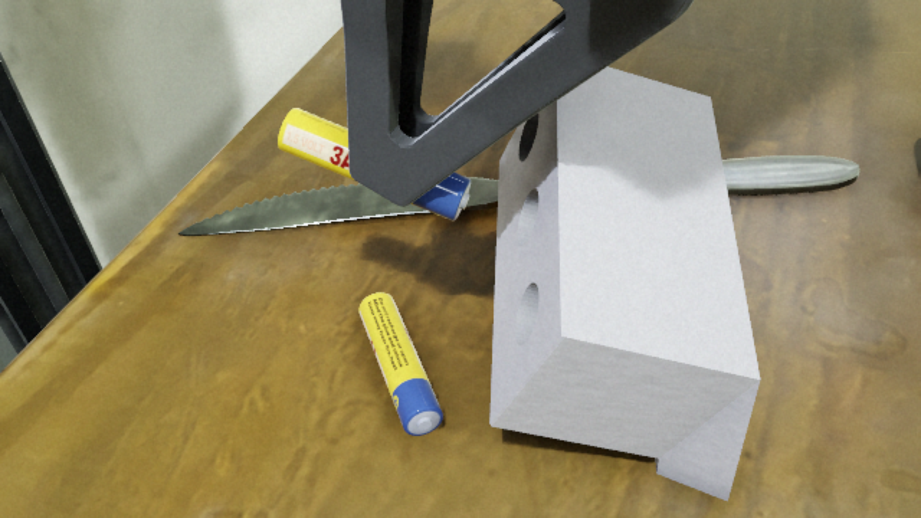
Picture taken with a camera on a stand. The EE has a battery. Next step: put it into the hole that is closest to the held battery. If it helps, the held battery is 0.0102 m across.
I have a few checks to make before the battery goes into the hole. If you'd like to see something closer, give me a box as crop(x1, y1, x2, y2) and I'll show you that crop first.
crop(250, 20, 570, 340)
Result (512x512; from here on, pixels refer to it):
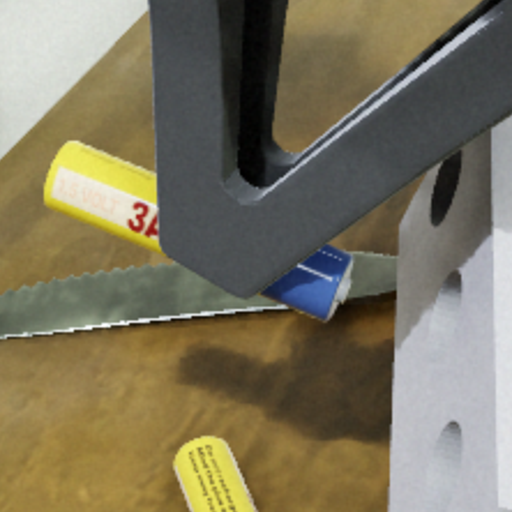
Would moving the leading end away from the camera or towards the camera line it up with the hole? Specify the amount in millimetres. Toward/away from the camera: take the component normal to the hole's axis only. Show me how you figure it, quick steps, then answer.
Leading end at [346, 291], hole at [444, 316]
Gap along the axis ≈ 14.5 mm
Pushed straight in, it lands at [444, 316]
Its miss has a component of 0.2 px away from the camera
Scale that way ≈ 1.96 px/mm
Offset = 0.2 / 1.96 = 0.1 mm
Answer: 0.1 mm towards
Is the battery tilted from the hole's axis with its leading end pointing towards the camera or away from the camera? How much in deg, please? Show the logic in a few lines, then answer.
If it were straight, the battery would be seen about 78° from end-on
It's seen about 95° from end-on
Its back end leans 95 - 78 = 17° away from the camera, so its leading end points towards the camera
Answer: 17 degrees towards
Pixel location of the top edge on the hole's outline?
[456, 269]
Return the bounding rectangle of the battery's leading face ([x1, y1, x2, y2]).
[332, 257, 360, 325]
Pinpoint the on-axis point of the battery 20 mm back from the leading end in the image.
[215, 237]
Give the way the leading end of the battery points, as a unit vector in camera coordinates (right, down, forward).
[0.92, 0.38, -0.08]
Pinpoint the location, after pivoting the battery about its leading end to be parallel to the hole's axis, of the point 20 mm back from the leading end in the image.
[206, 256]
